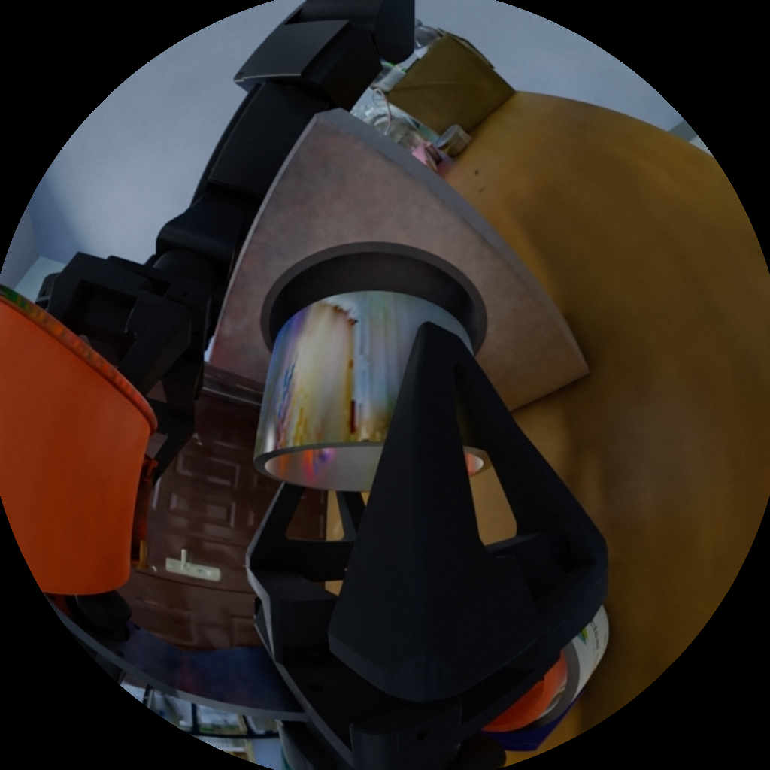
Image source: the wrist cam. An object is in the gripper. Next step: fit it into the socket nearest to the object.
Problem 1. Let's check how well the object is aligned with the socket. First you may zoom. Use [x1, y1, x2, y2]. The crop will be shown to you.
[130, 190, 490, 550]
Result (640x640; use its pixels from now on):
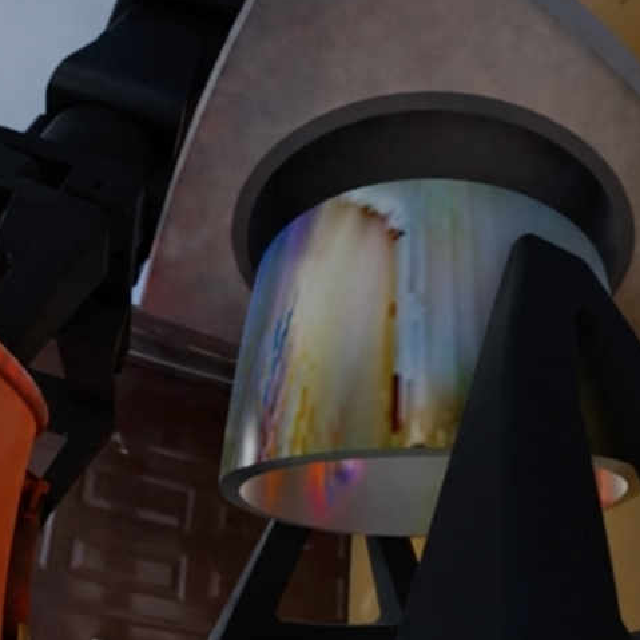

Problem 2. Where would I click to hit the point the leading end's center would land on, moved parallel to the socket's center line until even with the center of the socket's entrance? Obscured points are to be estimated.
(431, 301)

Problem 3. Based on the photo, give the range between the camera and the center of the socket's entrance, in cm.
11.1 cm

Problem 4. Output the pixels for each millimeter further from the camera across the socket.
2.8

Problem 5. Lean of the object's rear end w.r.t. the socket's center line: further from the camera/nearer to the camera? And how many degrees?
Further, 1 deg

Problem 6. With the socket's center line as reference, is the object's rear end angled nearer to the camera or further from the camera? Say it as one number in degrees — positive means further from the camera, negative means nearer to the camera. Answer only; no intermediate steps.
1

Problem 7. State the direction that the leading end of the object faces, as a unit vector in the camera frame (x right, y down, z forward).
[-0.03, -0.87, 0.50]

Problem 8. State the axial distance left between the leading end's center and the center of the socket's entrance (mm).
3.7 mm

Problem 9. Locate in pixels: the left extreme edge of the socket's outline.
(253, 273)

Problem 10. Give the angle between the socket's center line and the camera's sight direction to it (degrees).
50 deg

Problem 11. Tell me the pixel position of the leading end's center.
(431, 313)

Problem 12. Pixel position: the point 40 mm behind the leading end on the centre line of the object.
(433, 477)

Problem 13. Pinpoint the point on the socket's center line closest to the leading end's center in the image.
(432, 284)

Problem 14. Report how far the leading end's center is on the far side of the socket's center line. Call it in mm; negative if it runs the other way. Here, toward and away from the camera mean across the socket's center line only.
11.1

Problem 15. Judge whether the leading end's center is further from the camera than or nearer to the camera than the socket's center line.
Further

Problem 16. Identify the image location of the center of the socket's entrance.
(432, 271)

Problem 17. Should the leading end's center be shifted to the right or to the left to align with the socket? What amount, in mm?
Right, 0.2 mm

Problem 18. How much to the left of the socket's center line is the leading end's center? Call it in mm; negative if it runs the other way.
0.2

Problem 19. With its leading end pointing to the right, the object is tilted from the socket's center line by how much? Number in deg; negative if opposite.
-1

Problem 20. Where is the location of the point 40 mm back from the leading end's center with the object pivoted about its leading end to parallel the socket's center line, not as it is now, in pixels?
(429, 476)
